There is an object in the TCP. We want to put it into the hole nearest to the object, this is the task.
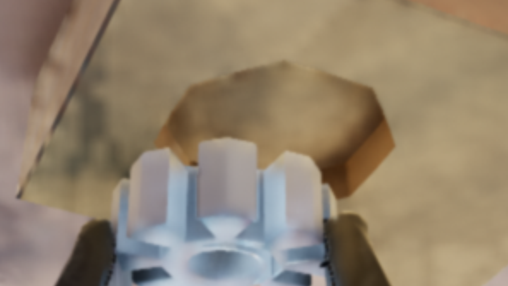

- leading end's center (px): x=224, y=190
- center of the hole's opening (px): x=274, y=144
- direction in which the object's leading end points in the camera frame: [0.02, -0.85, 0.52]
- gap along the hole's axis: 10.4 mm
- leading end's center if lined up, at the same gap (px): x=277, y=198
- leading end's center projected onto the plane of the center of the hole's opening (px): x=223, y=136

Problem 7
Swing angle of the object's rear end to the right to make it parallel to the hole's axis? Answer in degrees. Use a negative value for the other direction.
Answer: 2

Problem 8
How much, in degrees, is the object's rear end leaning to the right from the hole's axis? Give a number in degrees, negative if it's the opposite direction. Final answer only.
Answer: -2

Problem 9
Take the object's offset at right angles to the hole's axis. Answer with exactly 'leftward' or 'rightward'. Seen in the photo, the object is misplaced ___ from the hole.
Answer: leftward

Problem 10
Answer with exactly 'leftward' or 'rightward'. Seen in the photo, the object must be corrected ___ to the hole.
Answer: rightward

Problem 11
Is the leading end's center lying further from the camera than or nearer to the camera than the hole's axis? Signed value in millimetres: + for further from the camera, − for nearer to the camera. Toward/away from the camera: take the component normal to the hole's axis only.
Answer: -2.3

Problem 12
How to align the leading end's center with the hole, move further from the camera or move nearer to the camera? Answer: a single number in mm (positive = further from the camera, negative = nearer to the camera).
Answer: 2.3

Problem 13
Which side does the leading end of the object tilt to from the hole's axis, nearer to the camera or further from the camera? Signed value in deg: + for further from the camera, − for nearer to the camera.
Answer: -10

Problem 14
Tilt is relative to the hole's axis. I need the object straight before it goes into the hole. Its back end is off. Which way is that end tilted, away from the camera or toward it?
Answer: Away from the camera.
